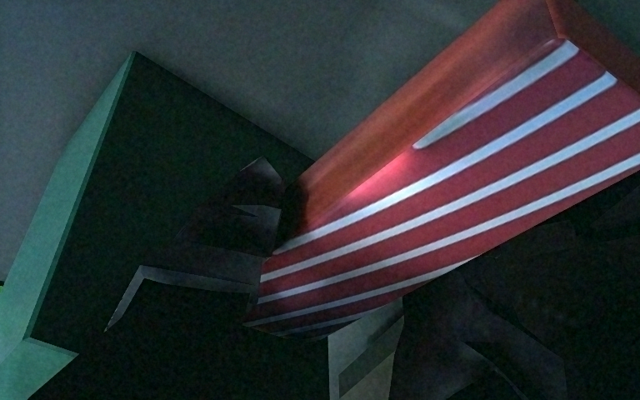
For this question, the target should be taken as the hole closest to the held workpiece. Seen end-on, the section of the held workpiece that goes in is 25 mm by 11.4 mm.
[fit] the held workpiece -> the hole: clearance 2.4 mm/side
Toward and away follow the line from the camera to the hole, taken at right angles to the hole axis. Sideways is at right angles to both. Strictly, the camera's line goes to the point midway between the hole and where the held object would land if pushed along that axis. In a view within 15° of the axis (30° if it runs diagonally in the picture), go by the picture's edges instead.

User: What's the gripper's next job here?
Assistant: Tilt the held workpiece's back end 8.4° away from the camera, pivoting on its leading end. Roll it 3.2° clockwise, as seen from its back end. Move the held workpiece 2.5 mm up in the image. Then push it straight in.
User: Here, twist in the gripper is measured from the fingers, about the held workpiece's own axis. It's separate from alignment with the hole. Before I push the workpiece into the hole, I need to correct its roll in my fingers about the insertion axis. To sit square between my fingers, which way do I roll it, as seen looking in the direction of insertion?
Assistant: Clockwise
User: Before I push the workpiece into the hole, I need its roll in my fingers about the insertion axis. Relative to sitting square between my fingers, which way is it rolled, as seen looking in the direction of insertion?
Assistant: Counterclockwise
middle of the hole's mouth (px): [243, 298]
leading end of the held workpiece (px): [258, 303]
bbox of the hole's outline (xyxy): [169, 236, 302, 359]
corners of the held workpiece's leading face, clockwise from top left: [204, 257], [311, 295], [309, 347], [195, 312]
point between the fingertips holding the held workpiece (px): [351, 216]
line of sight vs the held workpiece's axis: 38.4°
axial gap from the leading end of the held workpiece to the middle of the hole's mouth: 2.8 mm
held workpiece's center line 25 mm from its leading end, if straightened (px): [344, 237]
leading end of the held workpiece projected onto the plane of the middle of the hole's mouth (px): [249, 309]
